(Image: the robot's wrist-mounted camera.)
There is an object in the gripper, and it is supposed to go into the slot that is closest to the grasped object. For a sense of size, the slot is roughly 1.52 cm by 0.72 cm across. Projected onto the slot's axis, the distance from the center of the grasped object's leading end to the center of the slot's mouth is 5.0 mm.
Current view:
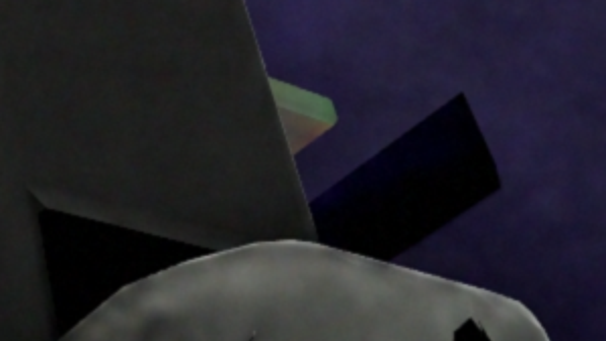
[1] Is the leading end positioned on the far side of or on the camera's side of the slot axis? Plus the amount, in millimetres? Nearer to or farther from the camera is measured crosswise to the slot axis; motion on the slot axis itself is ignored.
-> Far side, 6.1 mm

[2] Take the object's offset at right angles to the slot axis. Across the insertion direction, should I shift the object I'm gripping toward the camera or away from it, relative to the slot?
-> I should shift it toward the camera.

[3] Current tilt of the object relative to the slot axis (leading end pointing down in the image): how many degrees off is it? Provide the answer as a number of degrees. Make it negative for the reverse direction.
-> 0

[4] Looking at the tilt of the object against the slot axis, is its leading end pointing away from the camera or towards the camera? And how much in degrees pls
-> Towards, 1°

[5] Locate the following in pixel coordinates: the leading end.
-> (281,151)

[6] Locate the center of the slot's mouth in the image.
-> (393,199)

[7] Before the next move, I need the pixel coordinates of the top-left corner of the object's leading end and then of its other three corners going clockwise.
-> (227,177), (330,99), (339,124), (234,202)

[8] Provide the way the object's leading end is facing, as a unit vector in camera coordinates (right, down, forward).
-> [0.74, 0.22, 0.63]
